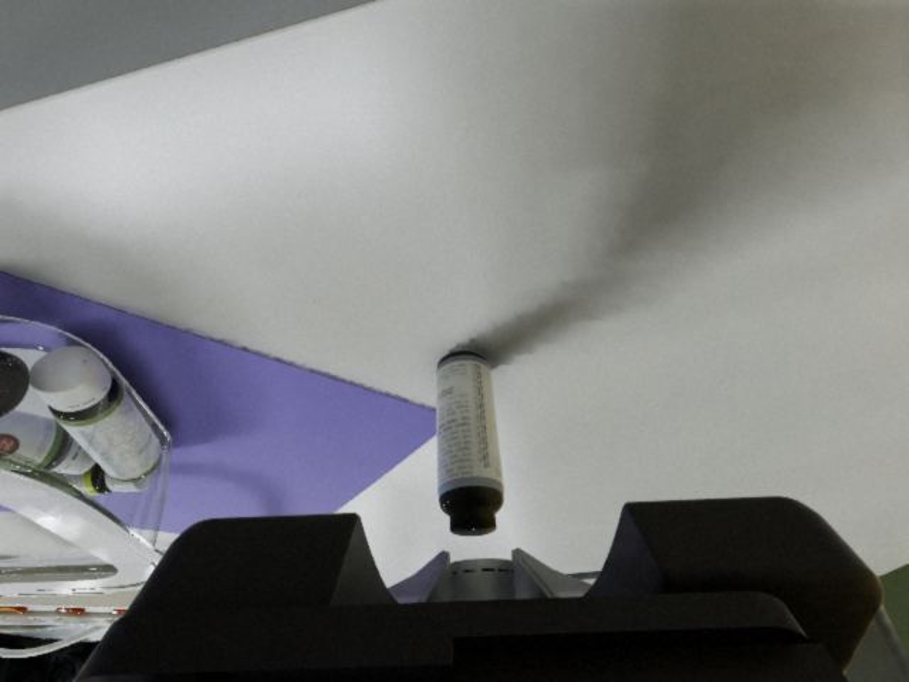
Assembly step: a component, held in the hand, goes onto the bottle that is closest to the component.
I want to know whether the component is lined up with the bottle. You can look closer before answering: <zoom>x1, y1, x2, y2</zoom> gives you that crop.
<zoom>390, 470, 540, 620</zoom>
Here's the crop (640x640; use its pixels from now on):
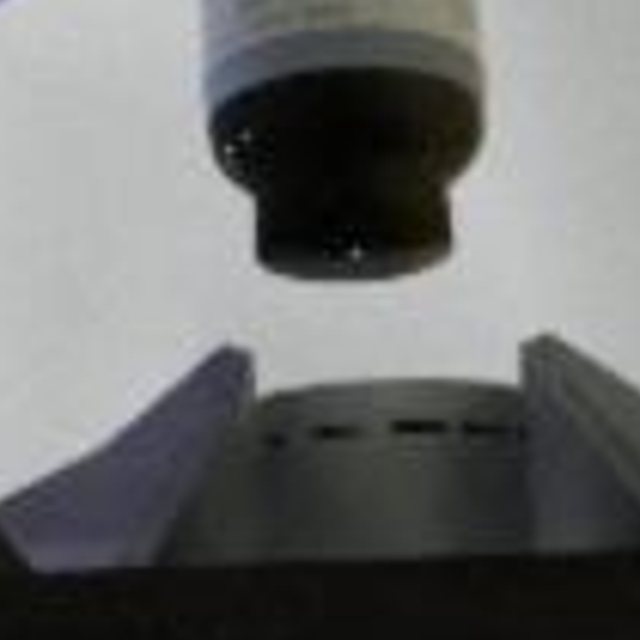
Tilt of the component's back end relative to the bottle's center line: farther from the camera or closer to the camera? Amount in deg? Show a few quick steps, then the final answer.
If it were straight, the component would be seen about 77° from end-on
It's seen about 83° from end-on
Its back end leans 83 - 77 = 6° farther from the camera, so its leading end points closer to the camera
Final answer: Farther, 6°
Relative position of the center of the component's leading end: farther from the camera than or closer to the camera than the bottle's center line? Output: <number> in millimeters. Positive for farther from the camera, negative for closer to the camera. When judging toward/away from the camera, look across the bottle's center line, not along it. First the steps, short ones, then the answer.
Leading end at (390, 397), bottle at (355, 253)
Gap along the axis ≈ 10.8 mm
Pushed straight on, it lands at (380, 252)
Its miss has a component of 0.8 px farther from the camera
Scale that way ≈ 3.88 px/mm
Offset = 0.8 / 3.88 = 0.2 mm
Final answer: 0.2
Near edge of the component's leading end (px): (389, 377)
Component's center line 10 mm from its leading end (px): (397, 546)
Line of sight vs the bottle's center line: 73°
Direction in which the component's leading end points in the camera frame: [-0.02, -0.84, 0.54]
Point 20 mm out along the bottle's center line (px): (372, 533)
